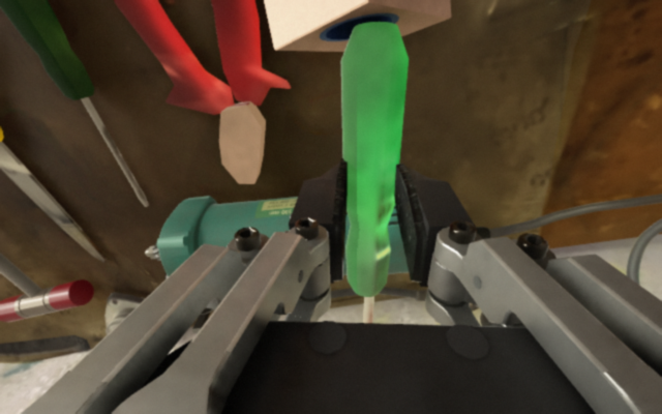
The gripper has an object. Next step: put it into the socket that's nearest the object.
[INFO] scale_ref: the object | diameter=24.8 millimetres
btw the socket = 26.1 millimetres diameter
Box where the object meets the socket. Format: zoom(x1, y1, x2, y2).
zoom(260, 0, 610, 350)
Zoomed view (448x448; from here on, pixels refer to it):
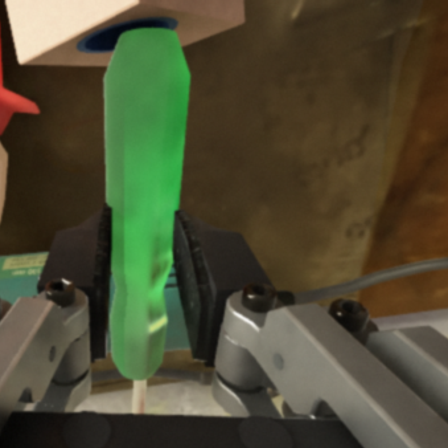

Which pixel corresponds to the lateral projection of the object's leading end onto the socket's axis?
[127, 47]

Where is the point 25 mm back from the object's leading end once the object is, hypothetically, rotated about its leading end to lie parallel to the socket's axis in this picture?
[159, 127]

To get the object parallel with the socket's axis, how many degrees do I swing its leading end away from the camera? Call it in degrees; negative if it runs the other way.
0

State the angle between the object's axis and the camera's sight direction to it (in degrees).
77

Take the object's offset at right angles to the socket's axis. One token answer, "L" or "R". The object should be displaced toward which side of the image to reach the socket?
L

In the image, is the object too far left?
No

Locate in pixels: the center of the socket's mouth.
[126, 36]

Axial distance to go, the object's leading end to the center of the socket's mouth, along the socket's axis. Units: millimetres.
2.9 mm

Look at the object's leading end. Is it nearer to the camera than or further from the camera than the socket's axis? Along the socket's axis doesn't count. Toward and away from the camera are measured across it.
Nearer

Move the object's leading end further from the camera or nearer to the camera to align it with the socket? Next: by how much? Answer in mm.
8.3 mm further

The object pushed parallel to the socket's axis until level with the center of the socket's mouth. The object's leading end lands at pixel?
[146, 23]

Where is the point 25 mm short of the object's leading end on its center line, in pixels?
[144, 128]

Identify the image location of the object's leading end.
[148, 35]

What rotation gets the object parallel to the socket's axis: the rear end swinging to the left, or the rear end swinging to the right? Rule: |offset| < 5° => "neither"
Right

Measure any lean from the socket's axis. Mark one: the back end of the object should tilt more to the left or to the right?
right
